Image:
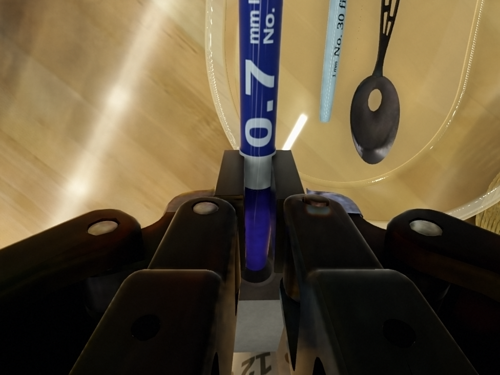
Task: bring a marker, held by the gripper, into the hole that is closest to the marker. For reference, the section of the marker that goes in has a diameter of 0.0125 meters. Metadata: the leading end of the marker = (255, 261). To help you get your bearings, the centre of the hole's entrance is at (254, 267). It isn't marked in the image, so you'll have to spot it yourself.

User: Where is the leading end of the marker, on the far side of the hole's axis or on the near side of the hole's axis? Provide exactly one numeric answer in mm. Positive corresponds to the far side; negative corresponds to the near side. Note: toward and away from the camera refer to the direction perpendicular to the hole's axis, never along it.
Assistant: 1
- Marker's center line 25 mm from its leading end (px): (256, 219)
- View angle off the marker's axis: 40°
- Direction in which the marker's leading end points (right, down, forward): [0.00, 0.81, 0.58]
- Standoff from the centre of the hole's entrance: 3 mm
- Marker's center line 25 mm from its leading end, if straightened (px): (260, 219)
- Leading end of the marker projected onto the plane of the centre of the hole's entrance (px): (254, 266)
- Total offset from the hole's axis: 1 mm
